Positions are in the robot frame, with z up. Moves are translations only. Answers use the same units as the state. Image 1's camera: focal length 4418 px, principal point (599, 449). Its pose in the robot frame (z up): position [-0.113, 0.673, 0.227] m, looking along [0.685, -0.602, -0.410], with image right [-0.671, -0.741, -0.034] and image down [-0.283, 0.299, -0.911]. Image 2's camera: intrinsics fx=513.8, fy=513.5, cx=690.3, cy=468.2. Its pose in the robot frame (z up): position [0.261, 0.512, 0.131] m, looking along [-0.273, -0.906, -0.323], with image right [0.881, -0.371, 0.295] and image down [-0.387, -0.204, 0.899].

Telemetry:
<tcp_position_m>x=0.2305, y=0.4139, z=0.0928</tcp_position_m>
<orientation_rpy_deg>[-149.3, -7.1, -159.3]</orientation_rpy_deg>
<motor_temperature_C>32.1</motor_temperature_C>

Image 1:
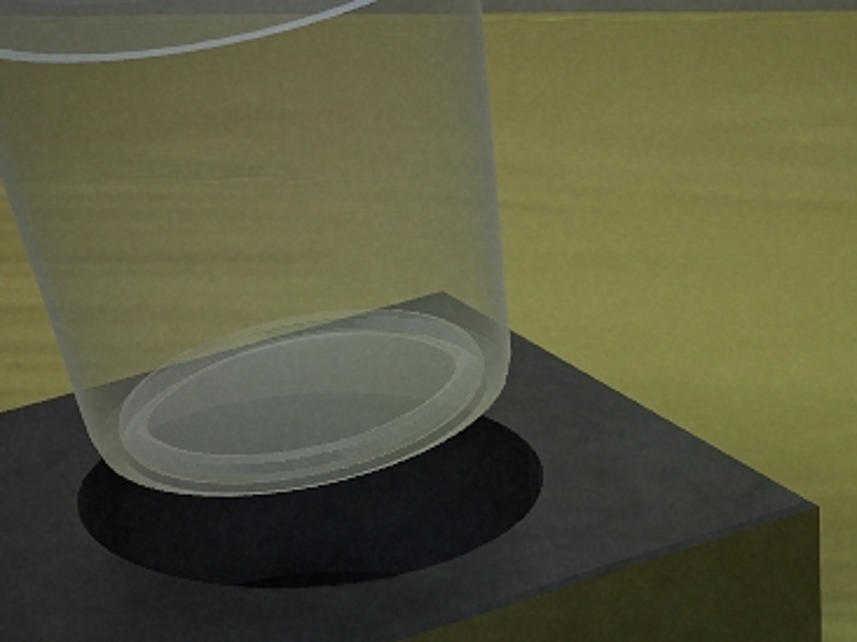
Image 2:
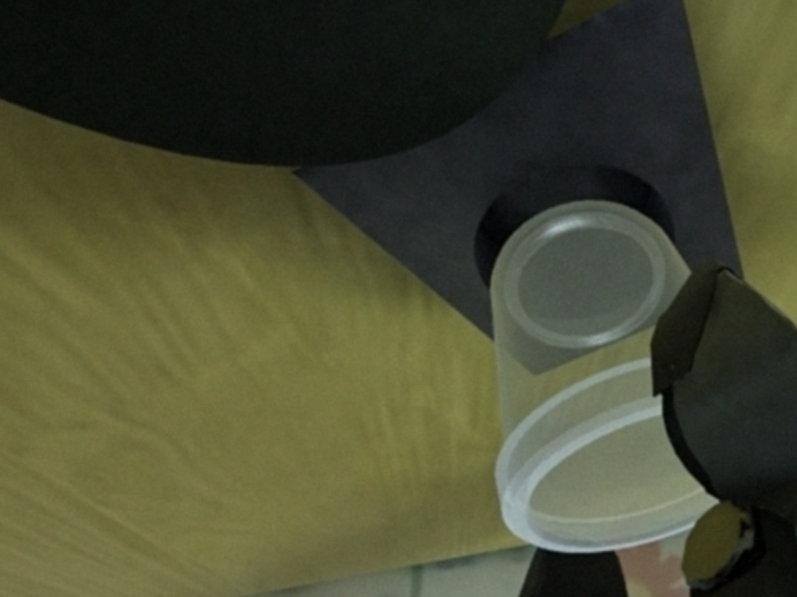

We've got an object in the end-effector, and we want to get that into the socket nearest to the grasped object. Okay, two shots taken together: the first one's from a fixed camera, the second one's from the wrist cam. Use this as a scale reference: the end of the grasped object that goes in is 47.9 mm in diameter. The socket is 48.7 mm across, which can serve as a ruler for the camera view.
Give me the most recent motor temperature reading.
32.1 C
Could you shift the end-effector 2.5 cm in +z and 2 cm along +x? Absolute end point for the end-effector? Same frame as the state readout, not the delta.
x=0.2505, y=0.4139, z=0.1178
